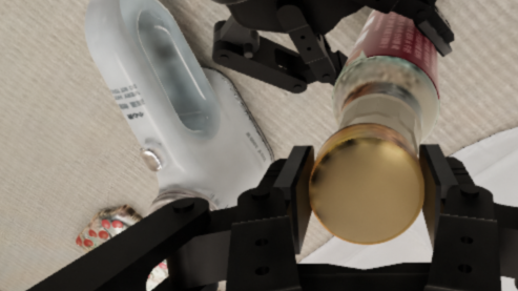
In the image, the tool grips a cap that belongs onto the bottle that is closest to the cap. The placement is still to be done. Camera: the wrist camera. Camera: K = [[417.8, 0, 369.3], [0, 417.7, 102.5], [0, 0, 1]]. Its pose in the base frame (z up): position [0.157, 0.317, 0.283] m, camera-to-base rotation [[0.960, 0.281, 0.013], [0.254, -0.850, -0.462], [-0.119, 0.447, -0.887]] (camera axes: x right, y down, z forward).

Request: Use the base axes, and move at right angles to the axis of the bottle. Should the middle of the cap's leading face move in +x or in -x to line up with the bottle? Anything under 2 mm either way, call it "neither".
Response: neither

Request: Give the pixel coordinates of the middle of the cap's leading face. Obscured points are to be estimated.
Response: (367, 173)

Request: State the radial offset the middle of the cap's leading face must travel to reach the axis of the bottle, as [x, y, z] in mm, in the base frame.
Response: [1.2, 2.4, 0.0]

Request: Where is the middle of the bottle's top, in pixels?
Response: (375, 148)

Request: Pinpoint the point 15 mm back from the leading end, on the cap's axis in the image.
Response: (366, 189)

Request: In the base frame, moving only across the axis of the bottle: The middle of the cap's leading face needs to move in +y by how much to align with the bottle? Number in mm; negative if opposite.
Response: 2

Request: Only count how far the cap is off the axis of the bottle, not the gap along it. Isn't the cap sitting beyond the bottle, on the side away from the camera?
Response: Yes

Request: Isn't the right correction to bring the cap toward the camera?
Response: Yes

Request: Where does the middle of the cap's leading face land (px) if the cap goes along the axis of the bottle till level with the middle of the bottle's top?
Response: (371, 152)

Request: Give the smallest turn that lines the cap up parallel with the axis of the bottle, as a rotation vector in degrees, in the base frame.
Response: [15, -3, 0]

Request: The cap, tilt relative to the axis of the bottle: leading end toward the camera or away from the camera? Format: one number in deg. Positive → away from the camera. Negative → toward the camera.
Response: 15

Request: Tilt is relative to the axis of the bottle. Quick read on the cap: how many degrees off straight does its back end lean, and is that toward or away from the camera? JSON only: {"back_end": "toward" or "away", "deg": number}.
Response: {"back_end": "toward", "deg": 15}

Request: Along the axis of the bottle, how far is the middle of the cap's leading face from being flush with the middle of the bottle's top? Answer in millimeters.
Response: 15 mm

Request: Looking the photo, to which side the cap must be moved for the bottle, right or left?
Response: Right

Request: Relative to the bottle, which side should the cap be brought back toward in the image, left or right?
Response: Right

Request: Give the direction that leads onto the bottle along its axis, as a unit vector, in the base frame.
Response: [0.00, 0.00, -1.00]

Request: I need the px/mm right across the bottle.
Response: 2.4
